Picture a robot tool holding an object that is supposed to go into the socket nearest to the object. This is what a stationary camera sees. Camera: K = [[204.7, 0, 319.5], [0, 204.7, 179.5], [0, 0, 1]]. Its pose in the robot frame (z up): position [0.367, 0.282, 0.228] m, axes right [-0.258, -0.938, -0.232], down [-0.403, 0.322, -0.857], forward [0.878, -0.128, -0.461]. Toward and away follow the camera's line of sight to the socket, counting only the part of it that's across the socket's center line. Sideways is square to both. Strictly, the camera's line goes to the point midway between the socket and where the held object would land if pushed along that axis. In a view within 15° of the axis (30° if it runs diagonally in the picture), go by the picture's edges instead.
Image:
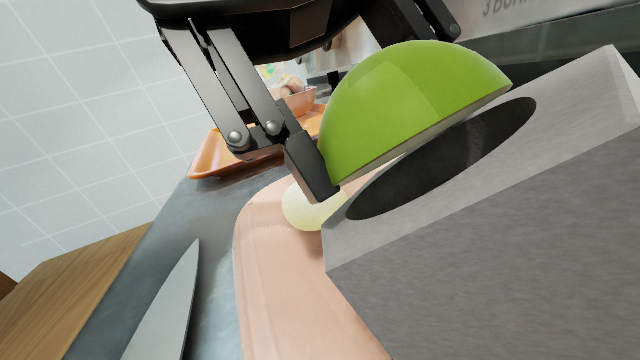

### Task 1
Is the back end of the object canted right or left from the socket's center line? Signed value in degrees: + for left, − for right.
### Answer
-6
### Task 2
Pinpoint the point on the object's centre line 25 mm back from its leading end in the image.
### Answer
(363, 85)
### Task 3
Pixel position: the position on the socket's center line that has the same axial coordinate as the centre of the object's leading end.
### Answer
(405, 149)
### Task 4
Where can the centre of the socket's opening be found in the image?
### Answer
(417, 164)
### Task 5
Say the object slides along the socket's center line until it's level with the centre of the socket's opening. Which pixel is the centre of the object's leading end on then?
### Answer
(415, 165)
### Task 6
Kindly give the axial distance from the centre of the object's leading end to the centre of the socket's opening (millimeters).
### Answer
5.9 mm
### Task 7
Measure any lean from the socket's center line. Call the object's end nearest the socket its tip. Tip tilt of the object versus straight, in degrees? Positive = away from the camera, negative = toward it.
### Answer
-9°
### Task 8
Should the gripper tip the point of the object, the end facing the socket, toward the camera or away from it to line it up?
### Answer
Away from it
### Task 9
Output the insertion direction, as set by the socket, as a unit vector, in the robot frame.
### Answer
[-0.48, -0.32, -0.82]
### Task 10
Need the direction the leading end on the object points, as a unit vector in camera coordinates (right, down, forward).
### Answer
[0.48, 0.87, -0.12]
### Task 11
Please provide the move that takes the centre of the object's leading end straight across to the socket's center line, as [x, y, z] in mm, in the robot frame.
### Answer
[-0.3, -0.5, 0.4]
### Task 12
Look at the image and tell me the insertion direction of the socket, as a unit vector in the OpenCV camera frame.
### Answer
[0.61, 0.79, -0.01]
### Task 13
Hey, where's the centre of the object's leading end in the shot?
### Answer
(403, 150)
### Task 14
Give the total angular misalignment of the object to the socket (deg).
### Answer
11°
